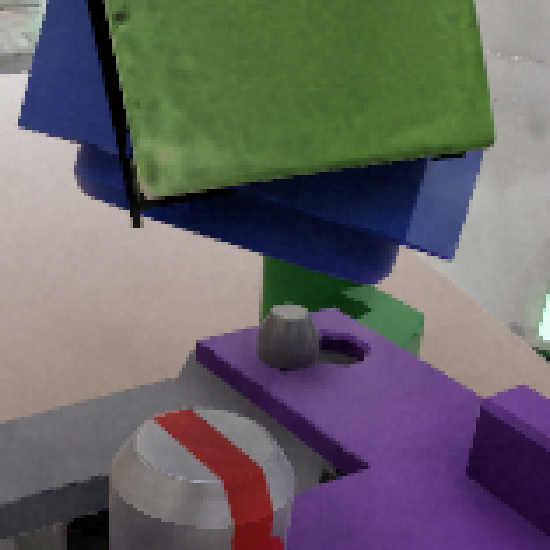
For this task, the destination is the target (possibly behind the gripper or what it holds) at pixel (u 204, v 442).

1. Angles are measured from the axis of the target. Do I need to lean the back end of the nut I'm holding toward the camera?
Yes.

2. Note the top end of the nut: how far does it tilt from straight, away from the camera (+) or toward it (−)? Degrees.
16.0°

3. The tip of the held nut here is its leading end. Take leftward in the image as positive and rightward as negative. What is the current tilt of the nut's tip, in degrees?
14.7°

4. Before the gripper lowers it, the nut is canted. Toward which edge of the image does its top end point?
Right

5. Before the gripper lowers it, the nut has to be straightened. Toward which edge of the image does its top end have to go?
Left

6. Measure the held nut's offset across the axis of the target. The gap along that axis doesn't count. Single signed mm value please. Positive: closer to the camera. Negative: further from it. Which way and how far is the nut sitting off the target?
-8.1

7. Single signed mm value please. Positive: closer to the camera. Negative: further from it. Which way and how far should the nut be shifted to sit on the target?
8.1

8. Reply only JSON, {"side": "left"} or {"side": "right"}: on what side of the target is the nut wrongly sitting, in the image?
{"side": "right"}

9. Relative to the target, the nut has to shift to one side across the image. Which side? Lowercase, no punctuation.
left

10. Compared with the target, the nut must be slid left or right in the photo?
Left
